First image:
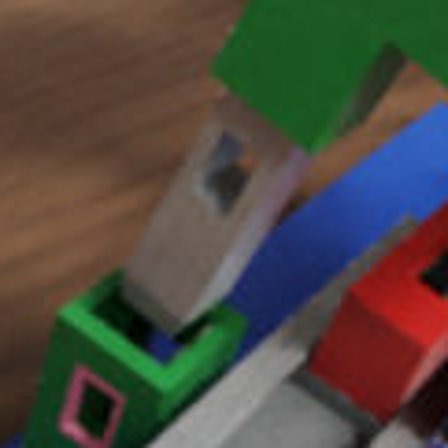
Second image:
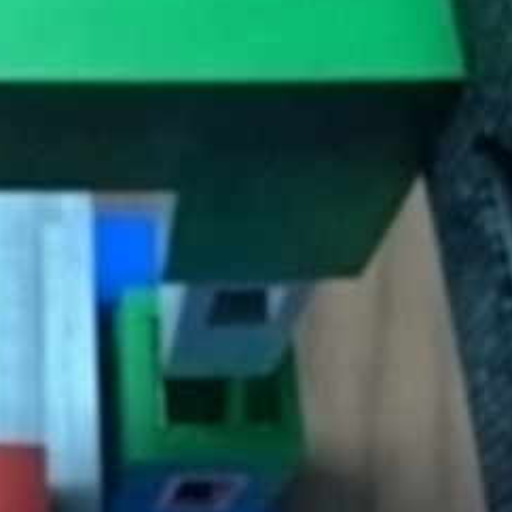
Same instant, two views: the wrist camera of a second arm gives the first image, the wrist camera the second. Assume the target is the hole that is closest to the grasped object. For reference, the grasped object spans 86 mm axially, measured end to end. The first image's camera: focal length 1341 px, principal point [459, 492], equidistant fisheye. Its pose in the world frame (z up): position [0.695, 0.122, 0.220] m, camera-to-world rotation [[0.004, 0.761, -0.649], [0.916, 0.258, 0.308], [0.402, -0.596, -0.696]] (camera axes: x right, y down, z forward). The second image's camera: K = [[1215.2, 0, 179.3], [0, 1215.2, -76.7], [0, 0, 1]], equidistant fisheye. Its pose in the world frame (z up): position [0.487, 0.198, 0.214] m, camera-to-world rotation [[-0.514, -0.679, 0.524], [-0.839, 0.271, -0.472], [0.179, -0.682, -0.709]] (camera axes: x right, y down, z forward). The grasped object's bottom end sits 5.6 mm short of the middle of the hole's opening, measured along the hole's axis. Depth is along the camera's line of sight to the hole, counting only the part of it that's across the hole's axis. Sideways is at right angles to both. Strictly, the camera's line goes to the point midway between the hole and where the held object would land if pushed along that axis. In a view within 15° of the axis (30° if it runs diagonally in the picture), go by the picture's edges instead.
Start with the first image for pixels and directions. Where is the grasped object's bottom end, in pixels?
[162, 305]

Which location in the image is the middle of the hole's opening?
[155, 315]

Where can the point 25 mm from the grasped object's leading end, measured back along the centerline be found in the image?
[225, 198]

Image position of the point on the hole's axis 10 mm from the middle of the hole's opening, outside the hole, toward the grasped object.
[170, 274]

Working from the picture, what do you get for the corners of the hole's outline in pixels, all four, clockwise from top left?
[90, 311], [147, 268], [218, 320], [165, 365]

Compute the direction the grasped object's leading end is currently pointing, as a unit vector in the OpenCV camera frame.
[-0.53, 0.58, 0.61]

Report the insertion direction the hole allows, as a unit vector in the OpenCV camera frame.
[-0.40, 0.60, 0.70]

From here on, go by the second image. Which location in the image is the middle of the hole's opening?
[214, 372]

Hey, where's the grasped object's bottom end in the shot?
[210, 338]

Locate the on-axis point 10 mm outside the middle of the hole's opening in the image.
[230, 343]

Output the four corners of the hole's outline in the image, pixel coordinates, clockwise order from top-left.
[152, 318], [266, 319], [278, 426], [159, 427]

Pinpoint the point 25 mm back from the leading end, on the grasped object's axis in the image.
[231, 273]

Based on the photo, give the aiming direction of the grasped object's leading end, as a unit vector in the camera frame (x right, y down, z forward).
[-0.08, 0.60, 0.79]

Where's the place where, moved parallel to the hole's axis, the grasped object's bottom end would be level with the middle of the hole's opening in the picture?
[202, 355]

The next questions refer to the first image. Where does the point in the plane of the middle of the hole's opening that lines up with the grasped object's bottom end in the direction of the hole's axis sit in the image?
[153, 328]

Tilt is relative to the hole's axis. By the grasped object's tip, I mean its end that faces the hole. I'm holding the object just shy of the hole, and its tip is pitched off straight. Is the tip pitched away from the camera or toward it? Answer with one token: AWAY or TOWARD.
TOWARD

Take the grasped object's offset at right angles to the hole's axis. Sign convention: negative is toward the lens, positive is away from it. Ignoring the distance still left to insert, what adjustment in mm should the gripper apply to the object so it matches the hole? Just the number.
3.1

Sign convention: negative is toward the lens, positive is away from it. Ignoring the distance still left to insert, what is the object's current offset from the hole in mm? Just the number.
-3.1

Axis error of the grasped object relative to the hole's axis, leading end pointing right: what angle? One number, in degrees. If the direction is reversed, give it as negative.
-8
